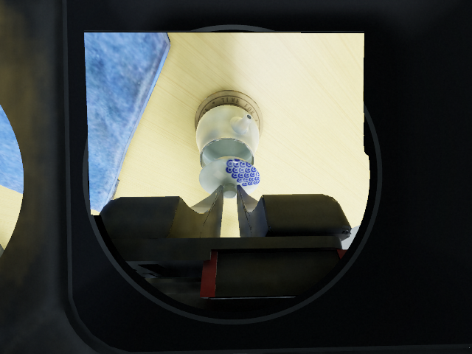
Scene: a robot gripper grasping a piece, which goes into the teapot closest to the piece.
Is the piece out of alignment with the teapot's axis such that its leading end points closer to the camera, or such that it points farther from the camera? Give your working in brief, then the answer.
If it were straight, the piece would be seen about 43° from end-on
It's seen about 48° from end-on
Its rear end leans 48 - 43 = 5° farther from the camera, so its leading end points closer to the camera
Answer: Closer
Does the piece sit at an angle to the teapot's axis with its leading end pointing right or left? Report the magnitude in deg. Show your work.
Leading end at x=229, y=173
20 mm back along its center line: x=229, y=188
If it were straight, that would be at x=229, y=187
The difference has a component of 0.1 px left
At about 1.0 px/mm, that's 0.1 / 1.0 = 0.1 mm
Its rear end leans asin(0.1 / 20) = 0° that way
Answer: 0°
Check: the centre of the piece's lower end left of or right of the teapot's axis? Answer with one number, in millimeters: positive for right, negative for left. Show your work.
Leading end at x=229, y=173, teapot at x=227, y=162
Gap along the axis ≈ 15.4 mm
Pushed straight in, it lands at x=229, y=164
Its miss has a component of 2.8 px right
Scale that way ≈ 0.87 px/mm
Offset = 2.8 / 0.87 = 3.2 mm
Answer: 3.2
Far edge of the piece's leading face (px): x=229, y=187
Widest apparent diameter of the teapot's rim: 51 px
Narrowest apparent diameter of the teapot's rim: 40 px
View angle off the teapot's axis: 39°
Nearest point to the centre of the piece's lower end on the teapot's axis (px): x=226, y=171
